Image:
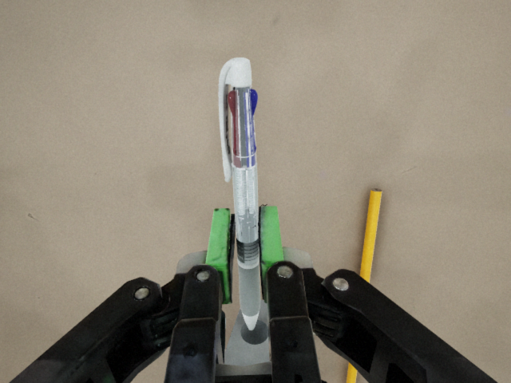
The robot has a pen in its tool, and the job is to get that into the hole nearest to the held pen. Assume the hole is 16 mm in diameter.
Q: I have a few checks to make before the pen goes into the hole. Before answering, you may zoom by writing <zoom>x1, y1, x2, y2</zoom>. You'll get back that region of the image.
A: <zoom>210, 260, 310, 360</zoom>
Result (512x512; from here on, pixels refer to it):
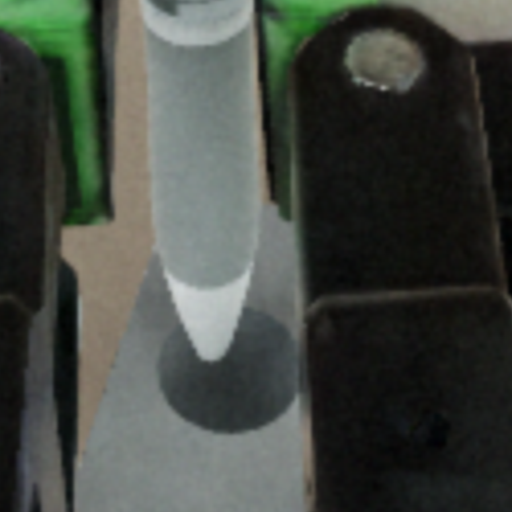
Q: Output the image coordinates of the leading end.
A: (211, 349)
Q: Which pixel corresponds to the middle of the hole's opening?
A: (230, 367)
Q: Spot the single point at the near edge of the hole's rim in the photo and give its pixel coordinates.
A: (231, 433)
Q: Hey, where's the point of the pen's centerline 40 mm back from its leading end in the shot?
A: (200, 85)
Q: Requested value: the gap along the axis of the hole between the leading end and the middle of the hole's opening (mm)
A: 1.0 mm
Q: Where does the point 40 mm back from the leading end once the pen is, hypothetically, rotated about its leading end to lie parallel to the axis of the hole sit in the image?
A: (207, 85)
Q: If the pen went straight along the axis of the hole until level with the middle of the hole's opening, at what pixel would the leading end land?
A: (211, 354)
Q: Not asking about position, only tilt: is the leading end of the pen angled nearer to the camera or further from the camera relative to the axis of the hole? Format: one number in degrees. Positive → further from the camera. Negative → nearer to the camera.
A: 0
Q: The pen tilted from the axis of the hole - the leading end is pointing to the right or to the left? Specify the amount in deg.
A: right, 1°
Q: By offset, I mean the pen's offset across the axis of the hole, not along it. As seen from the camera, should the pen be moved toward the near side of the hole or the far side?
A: near
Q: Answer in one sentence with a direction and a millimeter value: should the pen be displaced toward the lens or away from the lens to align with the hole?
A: It should be displaced 1.6 mm toward the lens.
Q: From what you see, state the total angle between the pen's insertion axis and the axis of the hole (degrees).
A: 1°
